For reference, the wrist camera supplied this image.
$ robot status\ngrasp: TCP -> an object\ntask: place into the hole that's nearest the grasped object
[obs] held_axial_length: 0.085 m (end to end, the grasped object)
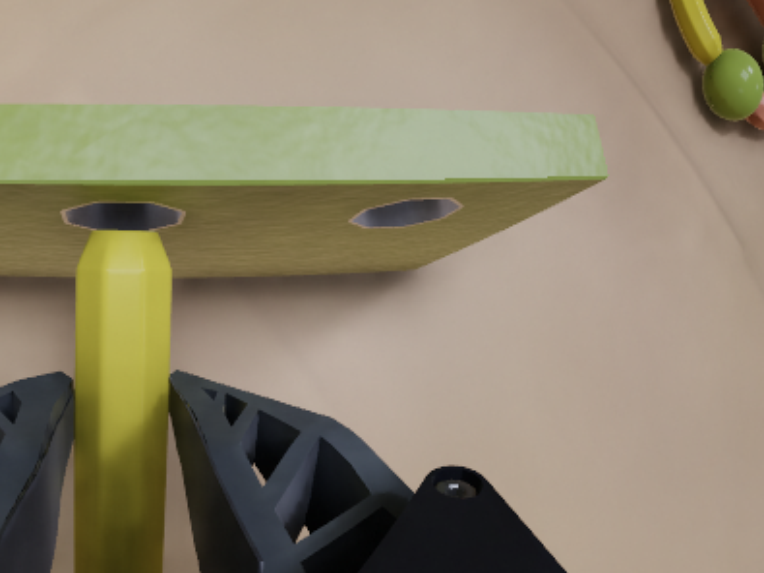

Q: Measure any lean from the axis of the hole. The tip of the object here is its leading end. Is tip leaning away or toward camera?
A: toward
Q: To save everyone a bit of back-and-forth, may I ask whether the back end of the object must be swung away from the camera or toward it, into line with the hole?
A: Toward
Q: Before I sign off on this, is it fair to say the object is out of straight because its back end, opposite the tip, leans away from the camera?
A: Yes
